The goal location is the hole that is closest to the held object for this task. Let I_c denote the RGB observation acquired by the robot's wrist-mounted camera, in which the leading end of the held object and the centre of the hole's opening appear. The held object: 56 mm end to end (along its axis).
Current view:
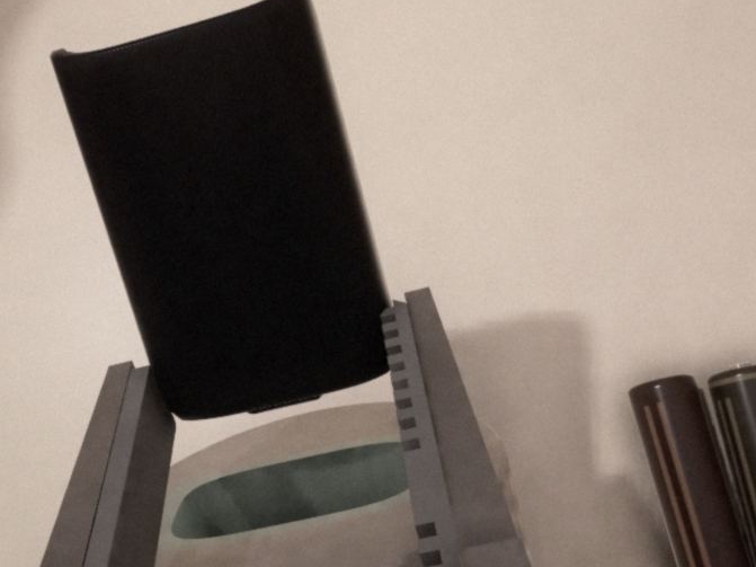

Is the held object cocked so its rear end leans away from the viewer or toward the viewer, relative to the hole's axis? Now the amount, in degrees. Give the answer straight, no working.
0°
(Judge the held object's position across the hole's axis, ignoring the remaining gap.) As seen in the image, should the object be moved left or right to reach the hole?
Left
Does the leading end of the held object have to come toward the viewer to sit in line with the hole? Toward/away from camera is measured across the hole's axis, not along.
no
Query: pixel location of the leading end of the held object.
(289, 392)
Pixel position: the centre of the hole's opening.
(294, 488)
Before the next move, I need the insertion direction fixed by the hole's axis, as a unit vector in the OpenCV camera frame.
[0.26, 0.94, 0.23]
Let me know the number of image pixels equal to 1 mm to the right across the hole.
6.5
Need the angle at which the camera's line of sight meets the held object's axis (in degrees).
71°
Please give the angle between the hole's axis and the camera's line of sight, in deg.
66°
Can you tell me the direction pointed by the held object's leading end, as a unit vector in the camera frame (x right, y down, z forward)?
[0.27, 0.93, 0.24]
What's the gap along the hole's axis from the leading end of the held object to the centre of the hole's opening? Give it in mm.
16.1 mm
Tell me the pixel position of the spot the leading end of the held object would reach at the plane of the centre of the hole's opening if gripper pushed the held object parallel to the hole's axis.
(316, 489)
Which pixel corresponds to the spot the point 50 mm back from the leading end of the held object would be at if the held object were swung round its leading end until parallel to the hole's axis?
(193, 58)
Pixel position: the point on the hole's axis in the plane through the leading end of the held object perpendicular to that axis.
(267, 392)
